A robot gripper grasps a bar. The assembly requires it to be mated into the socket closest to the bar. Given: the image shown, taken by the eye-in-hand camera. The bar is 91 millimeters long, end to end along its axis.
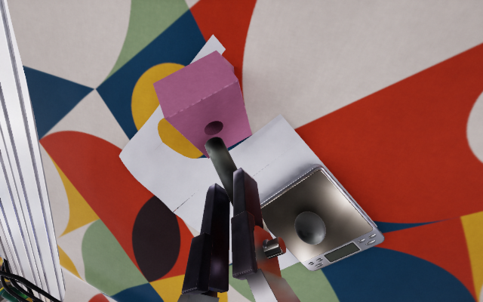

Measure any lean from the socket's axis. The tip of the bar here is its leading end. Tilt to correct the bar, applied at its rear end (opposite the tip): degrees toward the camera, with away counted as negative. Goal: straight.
12°
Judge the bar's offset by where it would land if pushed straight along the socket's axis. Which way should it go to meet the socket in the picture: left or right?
Right
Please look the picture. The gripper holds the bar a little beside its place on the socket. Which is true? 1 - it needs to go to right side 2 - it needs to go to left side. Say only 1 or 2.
1
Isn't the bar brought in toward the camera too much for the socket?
No
